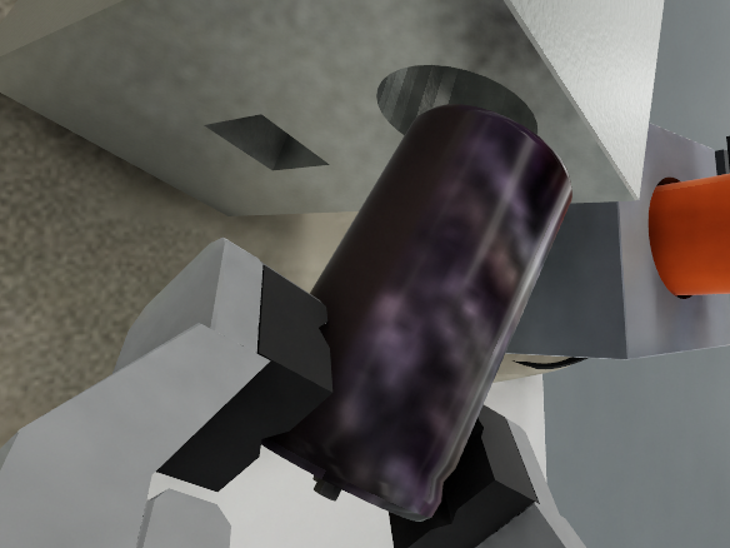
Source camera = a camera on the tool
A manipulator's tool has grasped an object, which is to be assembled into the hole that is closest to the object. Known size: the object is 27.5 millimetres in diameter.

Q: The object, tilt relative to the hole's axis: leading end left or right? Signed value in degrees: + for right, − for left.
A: 12
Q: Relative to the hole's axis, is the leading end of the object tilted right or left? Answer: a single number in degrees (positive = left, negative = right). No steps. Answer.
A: -12
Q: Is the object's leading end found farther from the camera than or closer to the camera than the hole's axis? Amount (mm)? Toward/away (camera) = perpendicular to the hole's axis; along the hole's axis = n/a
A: Closer, 7.2 mm
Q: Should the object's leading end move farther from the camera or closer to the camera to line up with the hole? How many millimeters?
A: Farther, 7.2 mm
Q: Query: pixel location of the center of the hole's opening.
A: (456, 118)
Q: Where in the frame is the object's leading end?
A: (493, 157)
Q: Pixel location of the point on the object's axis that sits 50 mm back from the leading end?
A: (331, 474)
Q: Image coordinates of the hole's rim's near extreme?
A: (465, 70)
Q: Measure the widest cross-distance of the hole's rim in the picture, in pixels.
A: 166 px
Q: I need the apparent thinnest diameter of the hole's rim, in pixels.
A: 87 px
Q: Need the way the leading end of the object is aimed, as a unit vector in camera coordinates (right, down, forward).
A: [0.42, -0.82, 0.39]
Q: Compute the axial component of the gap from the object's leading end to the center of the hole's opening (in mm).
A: 9.5 mm
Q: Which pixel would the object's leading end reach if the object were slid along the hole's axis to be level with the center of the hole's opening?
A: (506, 108)
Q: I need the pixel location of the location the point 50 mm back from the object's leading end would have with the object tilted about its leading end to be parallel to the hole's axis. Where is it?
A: (409, 504)
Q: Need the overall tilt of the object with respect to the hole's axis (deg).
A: 12°
